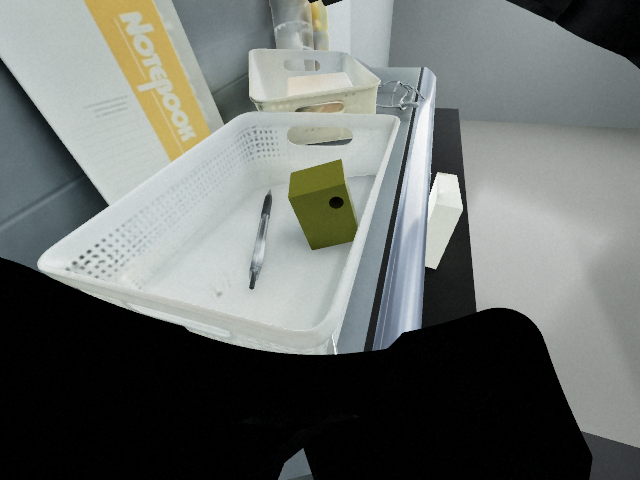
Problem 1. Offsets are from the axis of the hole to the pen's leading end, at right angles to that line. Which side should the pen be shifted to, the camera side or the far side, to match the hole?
The far side, 6.8 mm.
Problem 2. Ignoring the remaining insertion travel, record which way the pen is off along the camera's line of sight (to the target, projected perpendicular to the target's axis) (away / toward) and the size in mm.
Toward, 6.8 mm
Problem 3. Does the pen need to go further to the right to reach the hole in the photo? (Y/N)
Y
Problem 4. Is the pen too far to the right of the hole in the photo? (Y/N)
N
